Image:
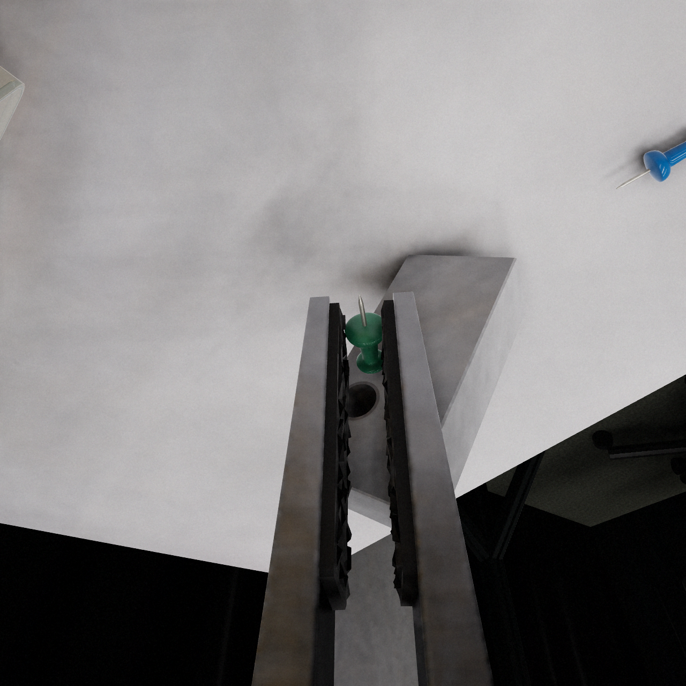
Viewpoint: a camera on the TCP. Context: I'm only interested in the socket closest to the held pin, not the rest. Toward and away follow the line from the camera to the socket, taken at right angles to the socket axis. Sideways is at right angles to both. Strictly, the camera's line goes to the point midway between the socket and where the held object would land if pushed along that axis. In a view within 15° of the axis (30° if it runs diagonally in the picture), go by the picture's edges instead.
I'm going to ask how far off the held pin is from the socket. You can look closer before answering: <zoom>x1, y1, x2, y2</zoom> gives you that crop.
<zoom>270, 220, 510, 460</zoom>
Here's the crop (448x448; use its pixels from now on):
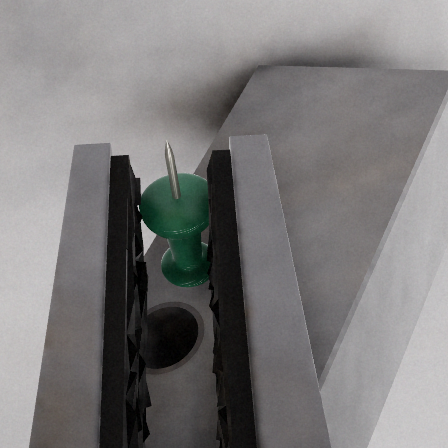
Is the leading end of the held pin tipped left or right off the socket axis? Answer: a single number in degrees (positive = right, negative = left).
-11
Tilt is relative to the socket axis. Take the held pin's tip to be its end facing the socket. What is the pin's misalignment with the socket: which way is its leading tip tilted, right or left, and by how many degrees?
Left, 11 degrees
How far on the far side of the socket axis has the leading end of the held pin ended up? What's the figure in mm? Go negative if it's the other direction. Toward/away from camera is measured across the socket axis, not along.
-5
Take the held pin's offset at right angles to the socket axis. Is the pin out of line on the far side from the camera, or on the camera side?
On the camera side, 5 mm.
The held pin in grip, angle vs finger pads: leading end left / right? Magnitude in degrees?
right, 4°
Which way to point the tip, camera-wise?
Toward the camera.
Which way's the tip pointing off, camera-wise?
Away from the camera.
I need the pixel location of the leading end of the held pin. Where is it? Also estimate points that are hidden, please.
[189, 265]
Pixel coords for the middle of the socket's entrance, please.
[163, 337]
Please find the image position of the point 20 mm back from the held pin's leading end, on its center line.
[168, 153]
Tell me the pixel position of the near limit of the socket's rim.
[178, 362]
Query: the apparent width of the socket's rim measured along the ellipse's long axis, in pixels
73 px
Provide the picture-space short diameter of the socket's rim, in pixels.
56 px
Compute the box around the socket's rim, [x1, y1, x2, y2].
[130, 306, 198, 368]
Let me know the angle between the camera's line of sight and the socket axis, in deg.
41°
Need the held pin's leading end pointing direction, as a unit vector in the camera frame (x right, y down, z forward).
[0.16, 0.63, 0.76]
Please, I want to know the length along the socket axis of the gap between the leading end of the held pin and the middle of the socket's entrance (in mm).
15 mm
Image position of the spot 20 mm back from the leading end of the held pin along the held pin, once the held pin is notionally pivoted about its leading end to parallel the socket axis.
[125, 154]
